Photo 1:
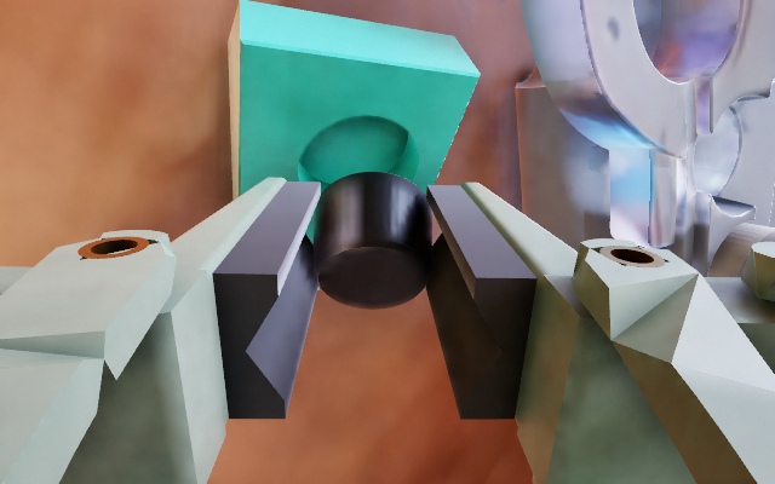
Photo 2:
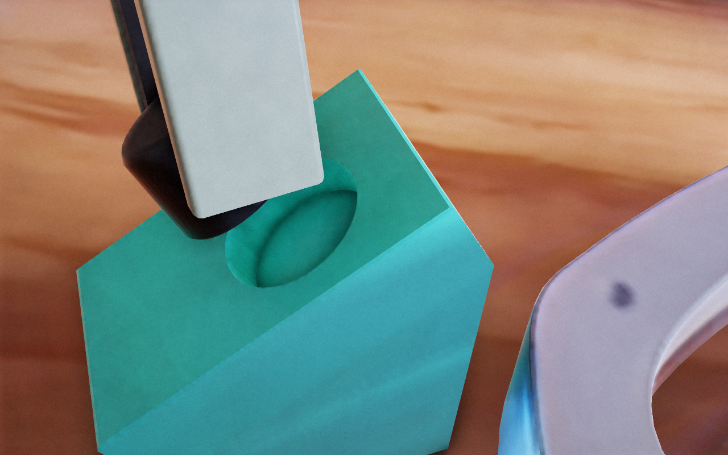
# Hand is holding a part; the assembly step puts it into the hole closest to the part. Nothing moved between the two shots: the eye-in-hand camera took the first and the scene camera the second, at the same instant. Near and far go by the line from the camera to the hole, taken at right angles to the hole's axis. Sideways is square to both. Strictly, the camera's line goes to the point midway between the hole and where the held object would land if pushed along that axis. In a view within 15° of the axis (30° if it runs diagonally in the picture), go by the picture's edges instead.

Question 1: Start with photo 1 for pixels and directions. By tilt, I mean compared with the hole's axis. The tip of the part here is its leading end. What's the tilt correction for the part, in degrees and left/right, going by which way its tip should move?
11° left

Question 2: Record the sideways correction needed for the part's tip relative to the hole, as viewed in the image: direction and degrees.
Left, 11°

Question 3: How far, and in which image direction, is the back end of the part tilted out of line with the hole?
11° to the left

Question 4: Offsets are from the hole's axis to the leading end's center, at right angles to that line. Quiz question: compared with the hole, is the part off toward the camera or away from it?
Away from it

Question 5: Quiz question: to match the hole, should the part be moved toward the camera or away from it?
Toward it
